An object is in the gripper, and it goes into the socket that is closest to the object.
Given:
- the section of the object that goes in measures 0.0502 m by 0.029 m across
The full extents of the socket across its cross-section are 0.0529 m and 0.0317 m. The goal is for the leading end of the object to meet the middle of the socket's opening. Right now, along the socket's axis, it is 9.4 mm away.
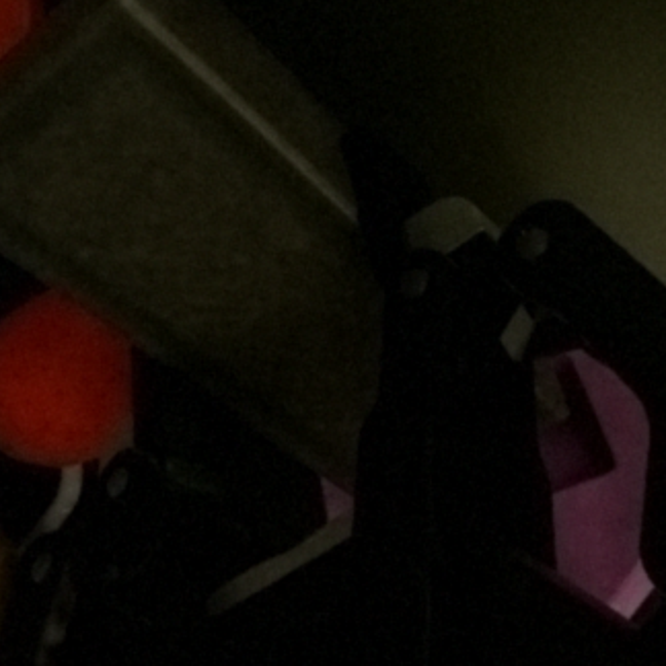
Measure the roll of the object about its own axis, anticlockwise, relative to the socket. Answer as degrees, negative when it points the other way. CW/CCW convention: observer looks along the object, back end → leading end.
1
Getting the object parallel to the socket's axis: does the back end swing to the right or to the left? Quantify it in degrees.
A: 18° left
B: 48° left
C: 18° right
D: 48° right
C
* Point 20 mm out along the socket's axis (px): [463, 413]
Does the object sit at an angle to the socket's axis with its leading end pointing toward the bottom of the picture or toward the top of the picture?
Down
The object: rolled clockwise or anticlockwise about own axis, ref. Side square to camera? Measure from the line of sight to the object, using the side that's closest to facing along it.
Clockwise
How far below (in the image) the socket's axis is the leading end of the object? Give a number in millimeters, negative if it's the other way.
-2.2
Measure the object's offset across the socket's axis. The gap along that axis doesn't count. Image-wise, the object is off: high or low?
High
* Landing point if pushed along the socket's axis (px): [478, 440]
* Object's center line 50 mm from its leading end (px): [326, 304]
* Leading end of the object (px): [467, 424]
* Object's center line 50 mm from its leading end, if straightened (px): [392, 319]
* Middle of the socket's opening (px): [487, 447]
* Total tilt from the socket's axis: 21°
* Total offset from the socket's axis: 3.0 mm
